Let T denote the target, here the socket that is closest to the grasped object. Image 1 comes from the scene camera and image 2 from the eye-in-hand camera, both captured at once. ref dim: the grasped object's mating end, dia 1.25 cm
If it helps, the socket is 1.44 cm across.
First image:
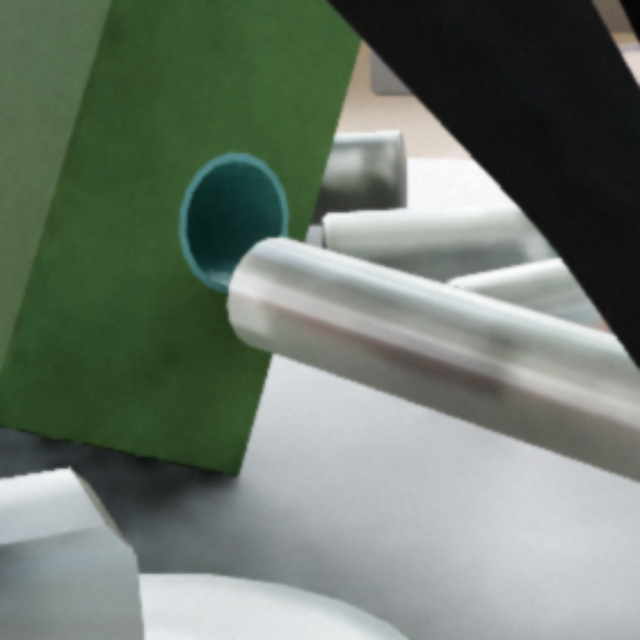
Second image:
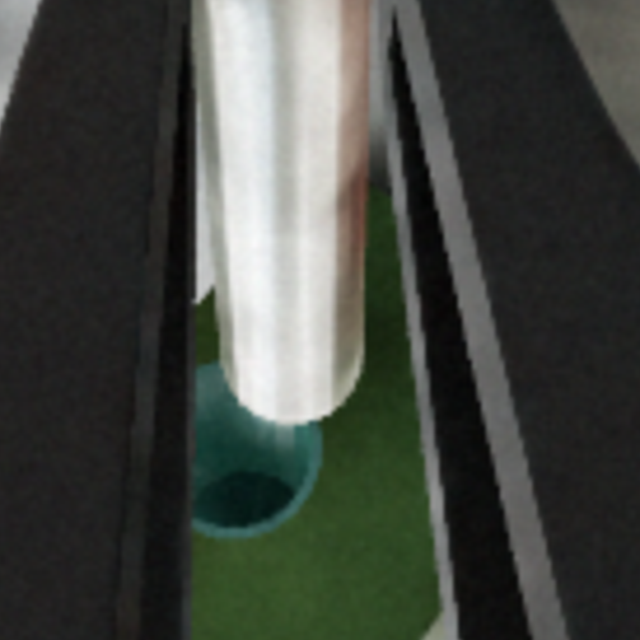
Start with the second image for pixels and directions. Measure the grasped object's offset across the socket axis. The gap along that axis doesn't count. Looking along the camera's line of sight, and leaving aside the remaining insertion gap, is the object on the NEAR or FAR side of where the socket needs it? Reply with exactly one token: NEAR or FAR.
FAR
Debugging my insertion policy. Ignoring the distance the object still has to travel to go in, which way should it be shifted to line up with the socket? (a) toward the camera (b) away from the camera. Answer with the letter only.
a
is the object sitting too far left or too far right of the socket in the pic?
too far right
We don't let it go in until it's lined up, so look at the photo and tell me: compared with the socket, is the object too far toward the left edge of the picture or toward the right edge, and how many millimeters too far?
Toward the right edge, 5.9 mm
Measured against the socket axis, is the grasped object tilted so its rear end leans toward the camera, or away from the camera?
away
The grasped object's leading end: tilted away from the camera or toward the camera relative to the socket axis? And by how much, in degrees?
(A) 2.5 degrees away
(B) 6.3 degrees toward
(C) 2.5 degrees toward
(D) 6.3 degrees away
B
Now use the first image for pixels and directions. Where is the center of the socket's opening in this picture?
(236, 223)
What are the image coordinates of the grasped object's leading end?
(261, 289)
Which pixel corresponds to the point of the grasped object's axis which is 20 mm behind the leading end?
(397, 333)
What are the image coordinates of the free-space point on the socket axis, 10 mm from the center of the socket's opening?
(296, 232)
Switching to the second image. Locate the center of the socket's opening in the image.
(234, 446)
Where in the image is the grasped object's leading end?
(292, 362)
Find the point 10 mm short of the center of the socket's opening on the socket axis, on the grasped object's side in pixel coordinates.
(229, 412)
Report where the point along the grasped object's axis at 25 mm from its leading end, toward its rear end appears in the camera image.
(287, 225)
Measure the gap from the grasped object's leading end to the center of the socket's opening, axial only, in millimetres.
8.5
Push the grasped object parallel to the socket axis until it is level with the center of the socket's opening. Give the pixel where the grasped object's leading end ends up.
(293, 392)
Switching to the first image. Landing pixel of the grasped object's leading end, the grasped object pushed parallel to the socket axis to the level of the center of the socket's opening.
(210, 280)
